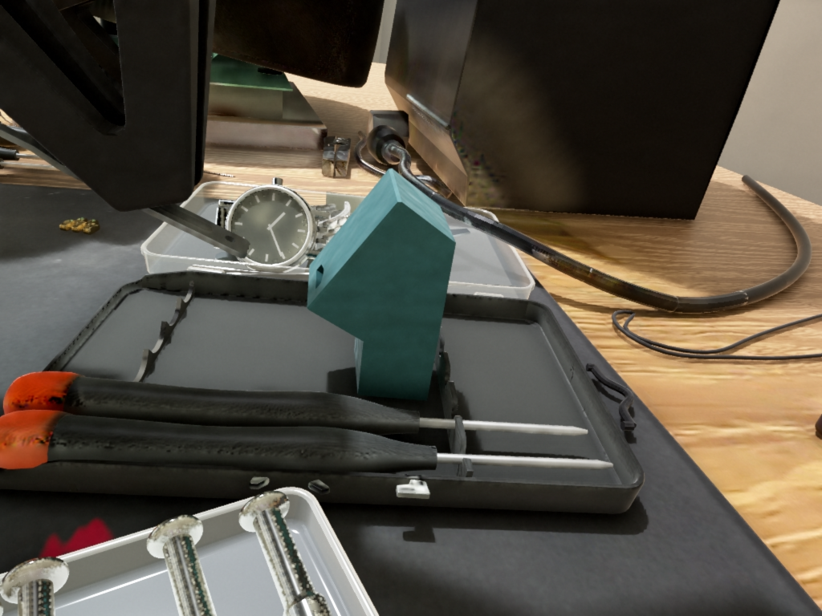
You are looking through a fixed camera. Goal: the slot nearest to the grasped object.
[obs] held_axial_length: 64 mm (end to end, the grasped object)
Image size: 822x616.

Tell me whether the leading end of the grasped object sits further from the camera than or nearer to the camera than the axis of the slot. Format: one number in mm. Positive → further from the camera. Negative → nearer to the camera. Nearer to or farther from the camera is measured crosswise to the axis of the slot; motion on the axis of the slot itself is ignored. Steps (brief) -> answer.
Leading end at (247, 250), slot at (319, 274)
Gap along the axis ≈ 14.9 mm
Pushed straight in, it lands at (306, 285)
Its miss has a component of 5.3 px further from the camera
Scale that way ≈ 1.26 px/mm
Offset = 5.3 / 1.26 = 4.2 mm
Answer: 4.2
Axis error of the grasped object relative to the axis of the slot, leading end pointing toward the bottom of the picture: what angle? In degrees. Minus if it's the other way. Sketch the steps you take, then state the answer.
Leading end at (247, 250)
30 mm back along its center line: (99, 177)
If it were straight, that would be at (105, 164)
The difference has a component of 14.5 px toward the bottom of the picture
At about 5.32 px/mm, that's 14.5 / 5.32 = 2.7 mm
Its back end leans asin(2.7 / 30) = 5° that way, so its leading end points toward the top of the picture
Answer: -5
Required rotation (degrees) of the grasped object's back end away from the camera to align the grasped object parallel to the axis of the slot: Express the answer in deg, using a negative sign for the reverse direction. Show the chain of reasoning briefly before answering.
Leading end at (247, 250)
30 mm back along its center line: (99, 177)
If it were straight, that would be at (105, 164)
The difference has a component of 1.2 px further from the camera
At about 0.66 px/mm, that's 1.2 / 0.66 = 1.8 mm
Its back end leans asin(1.8 / 30) = 3° that way, so its leading end points nearer to the camera
Answer: -3
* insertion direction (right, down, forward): [0.75, 0.49, 0.44]
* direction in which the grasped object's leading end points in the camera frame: [0.82, 0.42, 0.39]
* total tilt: 6 degrees
